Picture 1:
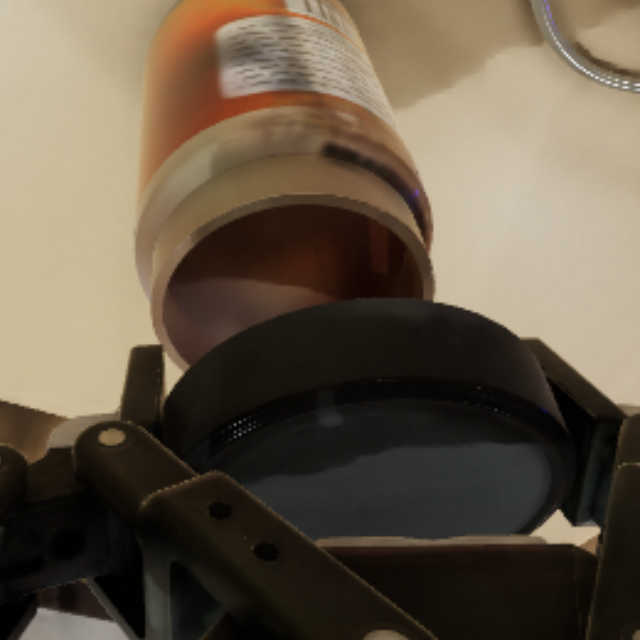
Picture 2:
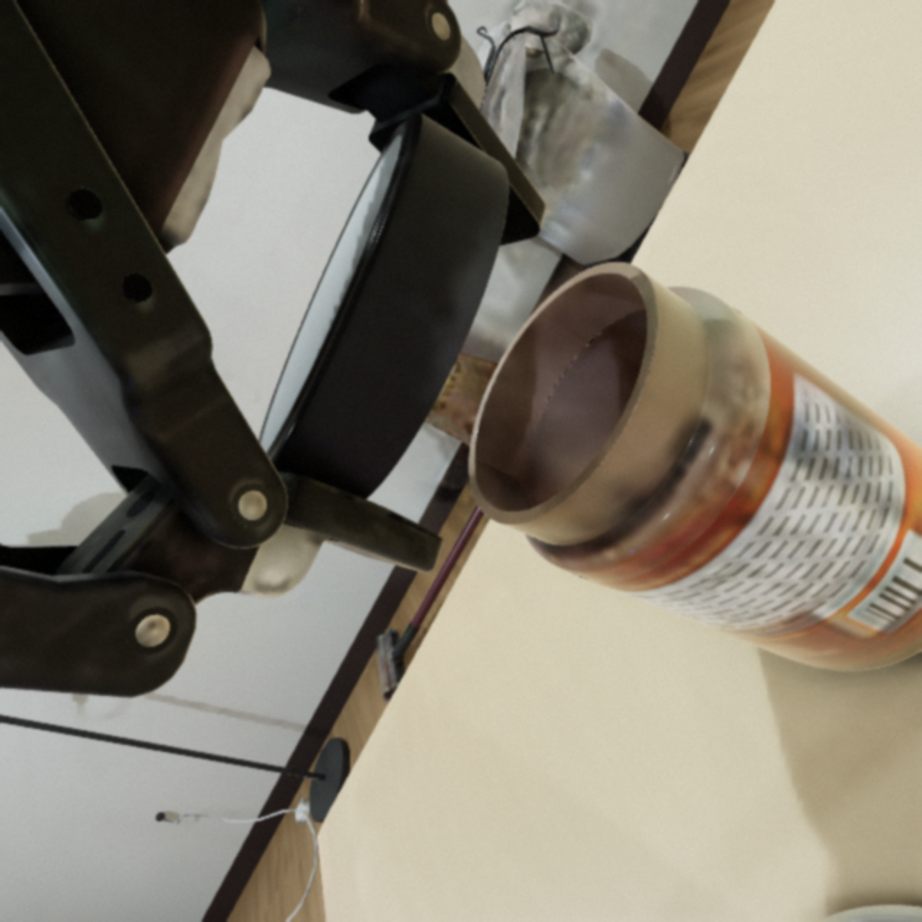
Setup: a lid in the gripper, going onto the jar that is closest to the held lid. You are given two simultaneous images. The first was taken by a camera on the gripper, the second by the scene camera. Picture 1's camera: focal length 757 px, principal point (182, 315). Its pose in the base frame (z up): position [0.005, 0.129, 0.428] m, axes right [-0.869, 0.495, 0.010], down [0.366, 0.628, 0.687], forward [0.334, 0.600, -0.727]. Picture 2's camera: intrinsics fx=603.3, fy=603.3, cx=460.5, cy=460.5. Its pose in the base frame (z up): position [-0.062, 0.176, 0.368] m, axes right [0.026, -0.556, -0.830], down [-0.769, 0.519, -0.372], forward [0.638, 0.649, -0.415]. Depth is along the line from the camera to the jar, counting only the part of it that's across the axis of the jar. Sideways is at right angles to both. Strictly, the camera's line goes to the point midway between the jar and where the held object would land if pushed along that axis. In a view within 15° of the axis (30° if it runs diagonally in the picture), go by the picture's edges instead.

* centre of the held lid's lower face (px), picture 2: (406, 339)
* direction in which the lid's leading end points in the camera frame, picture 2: [0.86, 0.36, 0.37]
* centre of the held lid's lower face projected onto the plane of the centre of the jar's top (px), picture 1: (319, 302)
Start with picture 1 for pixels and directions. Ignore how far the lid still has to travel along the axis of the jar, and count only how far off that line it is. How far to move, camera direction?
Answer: 1.0 mm away from the camera.
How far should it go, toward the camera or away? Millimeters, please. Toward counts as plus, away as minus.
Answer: -1.0 mm
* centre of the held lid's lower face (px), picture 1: (346, 429)
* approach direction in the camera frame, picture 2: [0.83, 0.37, 0.41]
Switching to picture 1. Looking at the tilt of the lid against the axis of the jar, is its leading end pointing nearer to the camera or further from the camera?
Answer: nearer
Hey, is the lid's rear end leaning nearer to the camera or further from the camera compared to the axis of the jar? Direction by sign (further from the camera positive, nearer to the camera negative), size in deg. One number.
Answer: 3
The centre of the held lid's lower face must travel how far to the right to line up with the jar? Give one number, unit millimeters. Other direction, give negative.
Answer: -6.7
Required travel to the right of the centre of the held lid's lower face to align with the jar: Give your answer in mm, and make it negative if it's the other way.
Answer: -6.7
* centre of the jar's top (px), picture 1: (291, 311)
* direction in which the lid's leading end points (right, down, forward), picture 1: [-0.02, -0.72, 0.69]
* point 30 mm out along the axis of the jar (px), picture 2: (439, 331)
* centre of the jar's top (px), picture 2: (547, 390)
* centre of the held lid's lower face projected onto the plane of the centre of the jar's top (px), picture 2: (546, 413)
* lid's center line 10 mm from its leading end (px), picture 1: (355, 473)
